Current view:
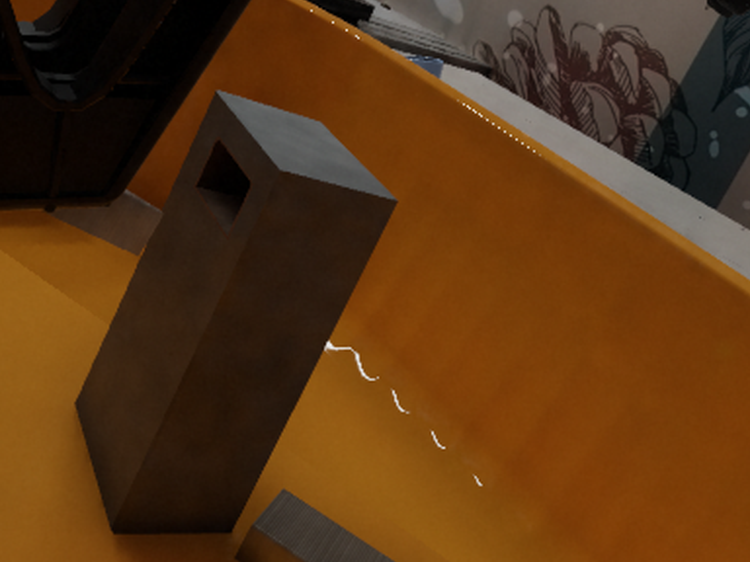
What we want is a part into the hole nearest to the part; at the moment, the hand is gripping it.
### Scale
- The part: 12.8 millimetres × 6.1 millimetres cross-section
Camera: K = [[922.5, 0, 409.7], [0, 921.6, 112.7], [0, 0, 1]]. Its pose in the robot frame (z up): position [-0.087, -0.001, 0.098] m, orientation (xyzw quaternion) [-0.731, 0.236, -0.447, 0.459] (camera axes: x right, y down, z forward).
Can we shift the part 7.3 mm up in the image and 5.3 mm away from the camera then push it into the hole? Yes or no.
No. Tilt the part's back end 13° down in the image and 8° away from the camera, pivoting on its leading end. Roll it 15° clockwise, as seen from its back end. Then make that move, and guide it straight in.
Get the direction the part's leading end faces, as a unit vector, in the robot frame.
[0.89, -0.39, -0.26]
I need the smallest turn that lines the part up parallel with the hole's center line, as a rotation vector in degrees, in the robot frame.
[-7, -14, -2]
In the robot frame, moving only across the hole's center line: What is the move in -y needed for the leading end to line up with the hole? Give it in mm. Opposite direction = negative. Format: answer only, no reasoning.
-7.0
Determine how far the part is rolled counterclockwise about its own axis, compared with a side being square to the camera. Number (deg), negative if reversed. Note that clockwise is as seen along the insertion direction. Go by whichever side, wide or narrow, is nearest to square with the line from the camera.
-4
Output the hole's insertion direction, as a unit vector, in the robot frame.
[0.90, -0.43, 0.00]
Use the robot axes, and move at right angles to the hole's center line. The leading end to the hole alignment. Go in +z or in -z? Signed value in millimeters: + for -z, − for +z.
-4.6
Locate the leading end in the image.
[130, 220]
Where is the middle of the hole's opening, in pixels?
[222, 185]
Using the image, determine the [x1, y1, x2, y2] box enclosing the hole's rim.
[195, 137, 251, 236]
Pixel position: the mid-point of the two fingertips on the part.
[32, 161]
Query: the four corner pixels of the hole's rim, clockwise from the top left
[218, 137], [251, 183], [227, 236], [195, 186]
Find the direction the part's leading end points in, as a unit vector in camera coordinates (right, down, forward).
[0.61, 0.47, 0.64]
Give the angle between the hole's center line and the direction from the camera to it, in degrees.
64
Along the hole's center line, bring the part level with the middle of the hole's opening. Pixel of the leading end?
[226, 239]
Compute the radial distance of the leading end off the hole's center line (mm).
9.0
